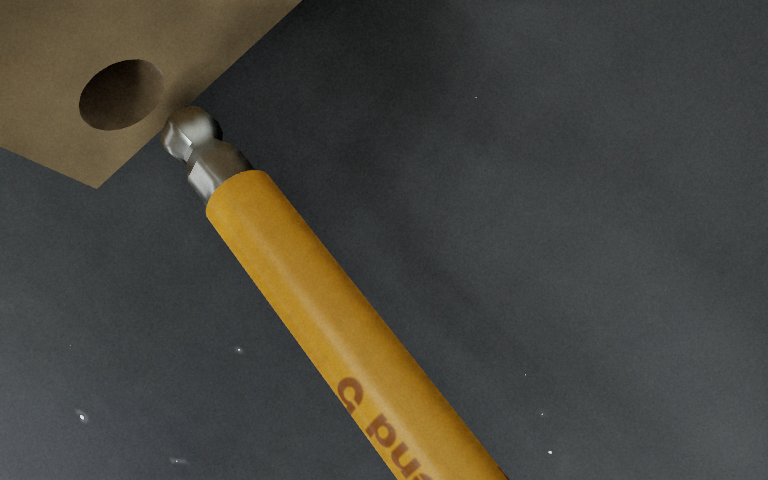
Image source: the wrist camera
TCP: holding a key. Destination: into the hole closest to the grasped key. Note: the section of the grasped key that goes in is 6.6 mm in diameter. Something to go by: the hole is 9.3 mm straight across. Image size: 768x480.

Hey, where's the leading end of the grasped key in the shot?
[181, 122]
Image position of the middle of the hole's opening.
[123, 96]
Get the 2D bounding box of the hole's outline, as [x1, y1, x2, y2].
[78, 59, 164, 130]
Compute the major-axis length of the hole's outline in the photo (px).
92 px
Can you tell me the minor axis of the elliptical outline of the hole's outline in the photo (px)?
63 px
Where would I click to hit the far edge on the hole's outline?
[142, 119]
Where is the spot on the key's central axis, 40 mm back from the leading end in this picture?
[403, 414]
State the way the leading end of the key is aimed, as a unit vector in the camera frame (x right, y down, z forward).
[-0.60, -0.72, 0.34]
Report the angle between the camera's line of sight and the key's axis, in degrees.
53°
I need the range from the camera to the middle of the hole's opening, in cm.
7.6 cm
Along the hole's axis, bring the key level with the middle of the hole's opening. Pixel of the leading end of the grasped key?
[171, 109]
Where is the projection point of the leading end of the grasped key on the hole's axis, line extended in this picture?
[134, 110]
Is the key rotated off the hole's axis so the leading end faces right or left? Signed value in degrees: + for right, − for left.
+1
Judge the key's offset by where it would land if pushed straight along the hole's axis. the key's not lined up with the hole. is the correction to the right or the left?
to the left
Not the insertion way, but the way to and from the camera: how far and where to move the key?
6.0 mm closer to the camera
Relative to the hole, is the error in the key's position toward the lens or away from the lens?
Away from the lens
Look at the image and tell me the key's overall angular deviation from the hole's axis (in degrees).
1°
